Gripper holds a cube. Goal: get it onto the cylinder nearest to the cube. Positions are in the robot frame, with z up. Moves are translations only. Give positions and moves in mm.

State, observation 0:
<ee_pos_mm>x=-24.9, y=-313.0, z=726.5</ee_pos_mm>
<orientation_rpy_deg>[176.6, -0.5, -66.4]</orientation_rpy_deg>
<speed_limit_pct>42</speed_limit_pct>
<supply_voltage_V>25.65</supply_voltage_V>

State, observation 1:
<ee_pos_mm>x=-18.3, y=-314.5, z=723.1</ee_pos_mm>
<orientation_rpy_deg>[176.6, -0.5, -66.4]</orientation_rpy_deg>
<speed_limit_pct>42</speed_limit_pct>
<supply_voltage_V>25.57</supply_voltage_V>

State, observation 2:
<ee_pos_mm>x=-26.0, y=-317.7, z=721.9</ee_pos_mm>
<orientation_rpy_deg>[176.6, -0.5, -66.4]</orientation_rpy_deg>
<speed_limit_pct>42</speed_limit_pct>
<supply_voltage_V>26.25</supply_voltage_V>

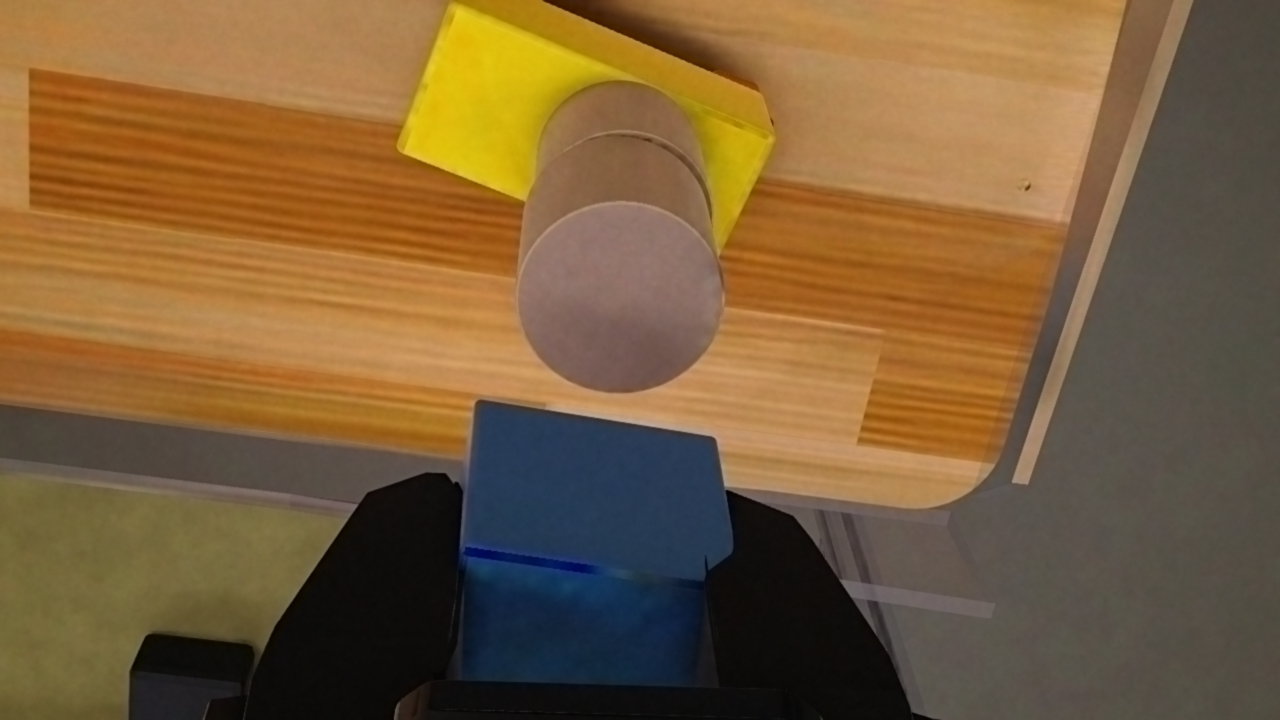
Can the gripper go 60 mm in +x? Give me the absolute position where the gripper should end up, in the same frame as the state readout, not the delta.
x=34.0, y=-317.7, z=721.9

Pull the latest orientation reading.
[176.6, -0.5, -66.4]
